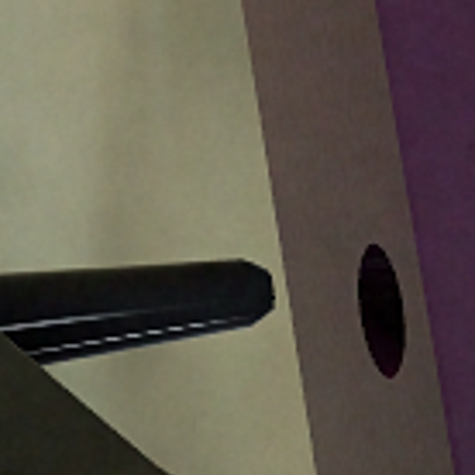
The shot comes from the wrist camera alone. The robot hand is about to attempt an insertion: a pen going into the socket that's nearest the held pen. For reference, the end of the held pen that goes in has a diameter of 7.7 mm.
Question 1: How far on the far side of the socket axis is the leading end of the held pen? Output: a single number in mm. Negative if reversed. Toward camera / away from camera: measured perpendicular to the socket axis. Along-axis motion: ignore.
-4.1

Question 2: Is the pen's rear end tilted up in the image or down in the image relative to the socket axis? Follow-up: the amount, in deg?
0.3° up
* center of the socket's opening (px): (380, 311)
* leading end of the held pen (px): (268, 290)
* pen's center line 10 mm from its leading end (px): (152, 304)
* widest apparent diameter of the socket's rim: 135 px
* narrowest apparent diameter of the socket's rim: 44 px
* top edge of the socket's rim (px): (371, 243)
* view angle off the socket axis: 71.2°
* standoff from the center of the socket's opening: 10.9 mm
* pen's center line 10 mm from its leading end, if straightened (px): (152, 305)
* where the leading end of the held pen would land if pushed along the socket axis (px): (391, 274)
